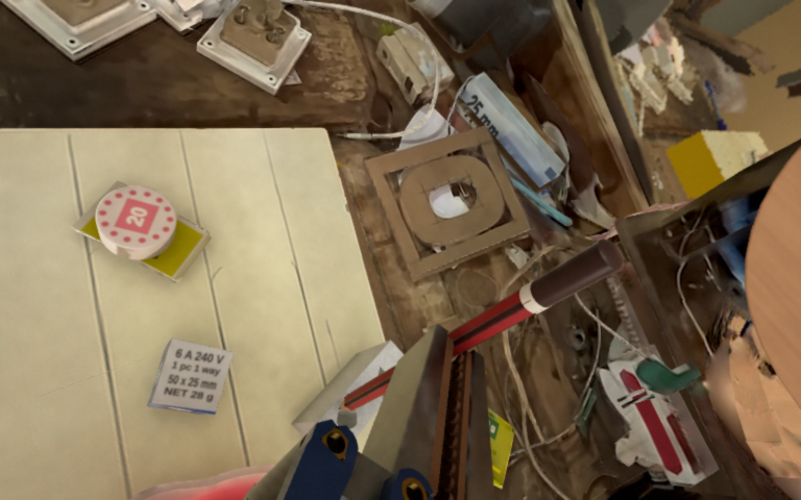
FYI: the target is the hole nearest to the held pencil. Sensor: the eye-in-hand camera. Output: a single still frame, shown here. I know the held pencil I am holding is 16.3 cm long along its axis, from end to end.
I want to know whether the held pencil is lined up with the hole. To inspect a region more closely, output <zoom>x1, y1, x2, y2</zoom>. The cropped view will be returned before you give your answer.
<zoom>290, 340, 400, 450</zoom>
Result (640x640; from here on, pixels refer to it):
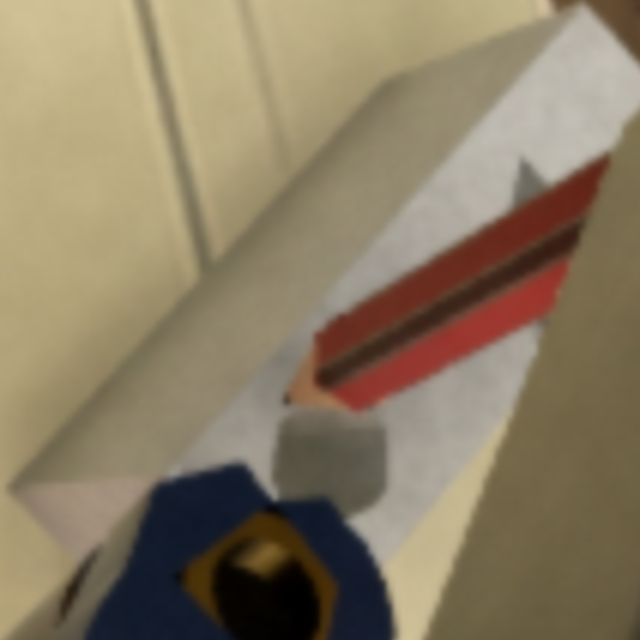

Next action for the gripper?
Tilt the held pencil's rear end 8.8 deg toward the bottom of the picture and 2.5 deg nearer to the camera, pivoting on its leading end. Move the held pencil 4.9 mm toward the bottom of the picture and 4.2 mm further from the camera. Then slide it straight in.
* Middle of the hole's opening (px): (331,458)
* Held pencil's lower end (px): (284,401)
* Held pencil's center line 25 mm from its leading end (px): (406,332)
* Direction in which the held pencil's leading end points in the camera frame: [-0.47, 0.47, 0.75]
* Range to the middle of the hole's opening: 24.1 cm
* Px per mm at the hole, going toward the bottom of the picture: 12.7
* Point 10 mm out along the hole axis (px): (376,454)
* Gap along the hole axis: 0.9 mm
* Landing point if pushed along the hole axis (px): (280,402)
